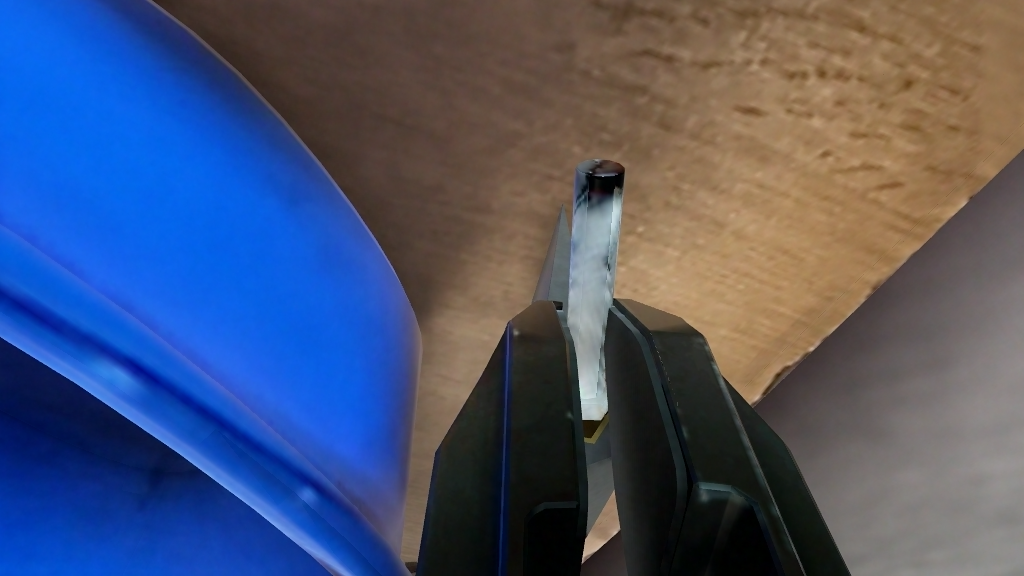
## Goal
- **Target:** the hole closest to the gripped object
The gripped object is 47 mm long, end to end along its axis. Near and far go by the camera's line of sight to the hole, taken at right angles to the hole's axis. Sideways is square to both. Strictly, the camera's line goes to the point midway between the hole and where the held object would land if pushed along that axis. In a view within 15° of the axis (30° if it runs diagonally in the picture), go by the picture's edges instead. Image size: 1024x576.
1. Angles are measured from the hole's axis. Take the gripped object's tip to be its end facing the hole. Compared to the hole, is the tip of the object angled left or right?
Right.

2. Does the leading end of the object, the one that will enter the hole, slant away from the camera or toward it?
toward

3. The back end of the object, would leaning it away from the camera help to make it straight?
No

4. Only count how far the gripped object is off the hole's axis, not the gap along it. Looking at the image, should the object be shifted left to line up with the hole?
Yes

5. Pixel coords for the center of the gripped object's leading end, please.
(583, 402)

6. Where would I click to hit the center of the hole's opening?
(569, 404)

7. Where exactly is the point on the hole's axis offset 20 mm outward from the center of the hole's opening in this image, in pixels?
(600, 331)

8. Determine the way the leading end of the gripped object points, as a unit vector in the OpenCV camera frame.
[0.00, 0.86, 0.52]

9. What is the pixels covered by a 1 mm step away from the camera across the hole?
3.9

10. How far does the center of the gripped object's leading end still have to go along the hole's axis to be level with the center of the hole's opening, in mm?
1.8 mm

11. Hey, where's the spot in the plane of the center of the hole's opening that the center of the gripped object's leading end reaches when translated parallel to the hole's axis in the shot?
(580, 408)

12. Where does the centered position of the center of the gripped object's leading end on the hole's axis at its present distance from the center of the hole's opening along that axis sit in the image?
(572, 399)

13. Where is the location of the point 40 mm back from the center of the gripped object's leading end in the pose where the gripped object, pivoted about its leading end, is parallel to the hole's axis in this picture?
(658, 233)

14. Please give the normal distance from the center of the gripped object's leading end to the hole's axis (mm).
2.2 mm
